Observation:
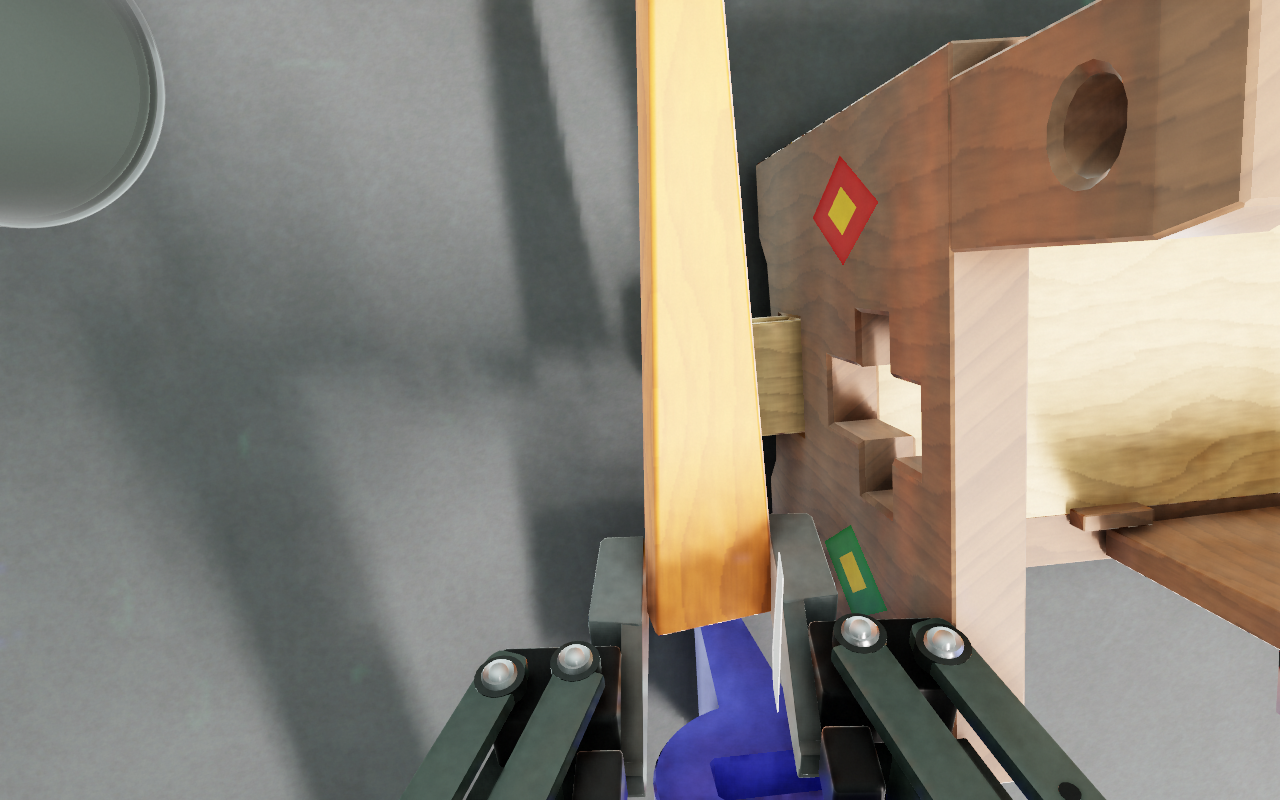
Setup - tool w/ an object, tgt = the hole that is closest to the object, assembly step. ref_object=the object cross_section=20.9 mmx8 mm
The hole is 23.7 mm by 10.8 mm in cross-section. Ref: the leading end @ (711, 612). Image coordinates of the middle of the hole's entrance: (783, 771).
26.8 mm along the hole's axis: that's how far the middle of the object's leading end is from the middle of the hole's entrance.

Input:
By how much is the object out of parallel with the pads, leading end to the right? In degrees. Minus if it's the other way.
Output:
0
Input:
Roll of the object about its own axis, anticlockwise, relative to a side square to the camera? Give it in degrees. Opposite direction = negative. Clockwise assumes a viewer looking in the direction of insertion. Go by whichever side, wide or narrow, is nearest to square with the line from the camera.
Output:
16
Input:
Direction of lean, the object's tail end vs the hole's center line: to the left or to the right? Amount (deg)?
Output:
0 degrees
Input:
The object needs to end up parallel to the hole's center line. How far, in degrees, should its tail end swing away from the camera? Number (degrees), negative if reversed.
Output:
12
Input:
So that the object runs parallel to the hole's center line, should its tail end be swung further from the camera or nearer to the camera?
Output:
further
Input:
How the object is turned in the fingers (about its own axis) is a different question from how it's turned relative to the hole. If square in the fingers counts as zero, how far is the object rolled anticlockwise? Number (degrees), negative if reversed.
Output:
15
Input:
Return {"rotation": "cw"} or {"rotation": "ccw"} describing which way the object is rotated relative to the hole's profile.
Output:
{"rotation": "ccw"}
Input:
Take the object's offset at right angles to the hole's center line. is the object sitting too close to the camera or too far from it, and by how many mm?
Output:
too far from the camera, 4 mm
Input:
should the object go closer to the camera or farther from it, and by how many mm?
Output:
closer to the camera, 4 mm
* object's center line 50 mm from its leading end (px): (695, 325)
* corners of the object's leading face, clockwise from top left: (645, 610), (760, 586), (778, 613), (657, 640)
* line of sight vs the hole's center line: 54 degrees
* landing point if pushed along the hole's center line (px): (718, 756)
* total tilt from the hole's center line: 12 degrees
